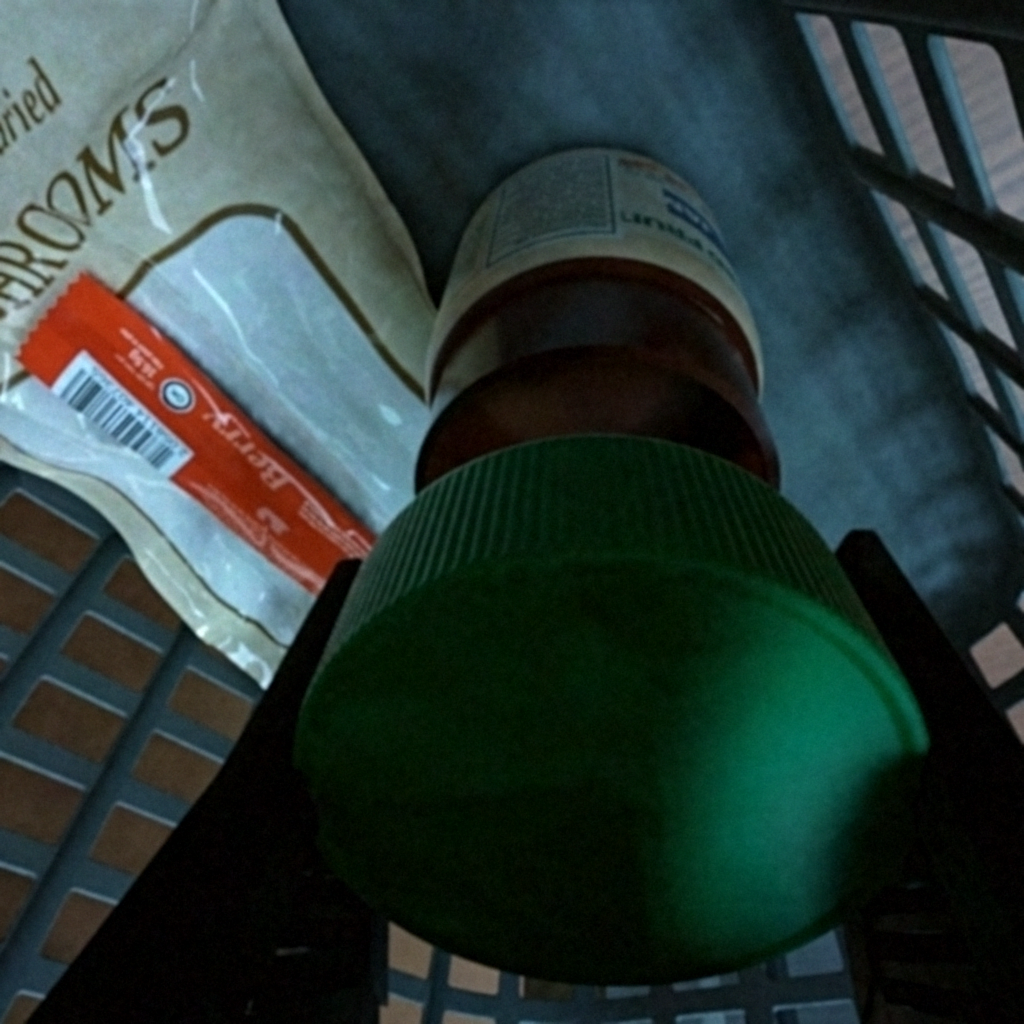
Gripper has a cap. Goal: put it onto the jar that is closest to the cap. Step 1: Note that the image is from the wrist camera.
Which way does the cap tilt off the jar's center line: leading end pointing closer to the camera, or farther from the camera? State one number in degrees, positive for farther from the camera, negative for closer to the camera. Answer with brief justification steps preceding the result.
If it were straight, the cap would be seen about 55° from end-on
It's seen about 41° from end-on
Its rear end leans 55 - 41 = 14° closer to the camera, so its leading end points farther from the camera
=> 14
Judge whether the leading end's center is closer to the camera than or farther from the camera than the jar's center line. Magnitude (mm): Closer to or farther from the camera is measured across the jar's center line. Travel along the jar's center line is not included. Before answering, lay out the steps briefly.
Leading end at (591, 663), jar at (591, 506)
Gap along the axis ≈ 27.4 mm
Pushed straight on, it lands at (588, 524)
Its miss has a component of 18.3 px farther from the camera
Scale that way ≈ 4.45 px/mm
Offset = 18.3 / 4.45 = 4.1 mm
=> farther, 4.1 mm
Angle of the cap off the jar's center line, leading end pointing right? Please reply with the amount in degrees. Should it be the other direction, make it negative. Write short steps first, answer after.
Leading end at (591, 663)
20 mm back along its center line: (597, 782)
If it were straight, that would be at (595, 808)
The difference has a component of 2.7 px right
At about 8.87 px/mm, that's 2.7 / 8.87 = 0.3 mm
Its rear end leans asin(0.3 / 20) = 1° that way, so its leading end points left
=> -1
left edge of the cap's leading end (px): (352, 666)
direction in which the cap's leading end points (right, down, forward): [0.07, -0.47, 0.88]
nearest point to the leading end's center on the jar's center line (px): (596, 644)
